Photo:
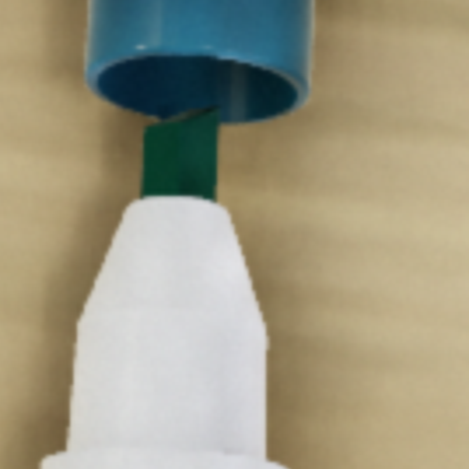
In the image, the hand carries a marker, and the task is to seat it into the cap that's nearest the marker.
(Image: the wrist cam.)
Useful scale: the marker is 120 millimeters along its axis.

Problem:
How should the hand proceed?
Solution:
It's lined up and straight, so push it straight in.

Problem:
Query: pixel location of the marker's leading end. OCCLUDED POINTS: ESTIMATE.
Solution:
(190, 101)

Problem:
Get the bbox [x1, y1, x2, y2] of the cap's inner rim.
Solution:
[97, 54, 297, 123]

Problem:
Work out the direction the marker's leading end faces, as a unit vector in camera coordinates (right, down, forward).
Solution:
[0.03, -0.99, 0.15]

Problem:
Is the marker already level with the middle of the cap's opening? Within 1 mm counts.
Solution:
Yes

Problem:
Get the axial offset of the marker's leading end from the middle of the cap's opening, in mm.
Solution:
0.2 mm

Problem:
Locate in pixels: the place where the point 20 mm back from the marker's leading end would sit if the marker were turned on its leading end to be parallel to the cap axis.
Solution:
(173, 401)
